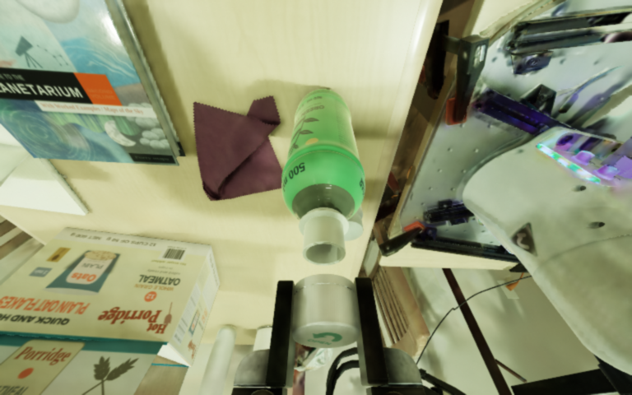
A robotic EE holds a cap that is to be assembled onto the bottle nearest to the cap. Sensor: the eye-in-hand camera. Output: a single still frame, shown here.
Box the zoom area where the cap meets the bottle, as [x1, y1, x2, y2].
[260, 220, 400, 360]
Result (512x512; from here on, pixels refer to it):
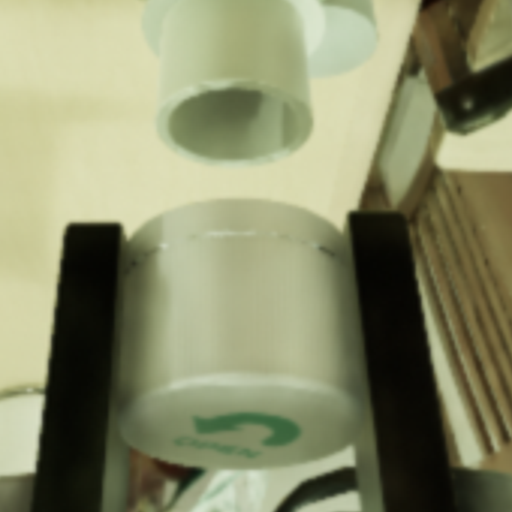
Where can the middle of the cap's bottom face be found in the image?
(236, 258)
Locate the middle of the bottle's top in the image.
(233, 128)
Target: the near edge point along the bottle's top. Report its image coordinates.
(233, 80)
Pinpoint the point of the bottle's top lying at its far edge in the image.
(234, 169)
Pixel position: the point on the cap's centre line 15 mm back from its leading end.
(240, 377)
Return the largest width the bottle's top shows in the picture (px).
159
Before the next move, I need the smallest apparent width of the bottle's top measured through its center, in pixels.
88
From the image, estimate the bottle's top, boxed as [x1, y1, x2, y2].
[154, 80, 313, 168]
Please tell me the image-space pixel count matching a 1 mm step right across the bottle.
6.3
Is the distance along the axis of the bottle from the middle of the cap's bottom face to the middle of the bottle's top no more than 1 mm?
No
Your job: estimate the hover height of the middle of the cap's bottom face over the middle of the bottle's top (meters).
0.0217
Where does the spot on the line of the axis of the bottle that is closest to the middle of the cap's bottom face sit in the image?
(235, 265)
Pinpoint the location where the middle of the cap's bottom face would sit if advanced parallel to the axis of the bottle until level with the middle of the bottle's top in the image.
(235, 119)
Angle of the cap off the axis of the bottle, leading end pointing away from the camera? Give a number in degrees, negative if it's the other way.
3
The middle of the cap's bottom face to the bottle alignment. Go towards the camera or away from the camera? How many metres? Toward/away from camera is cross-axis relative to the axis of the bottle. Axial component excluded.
0.0024 m away
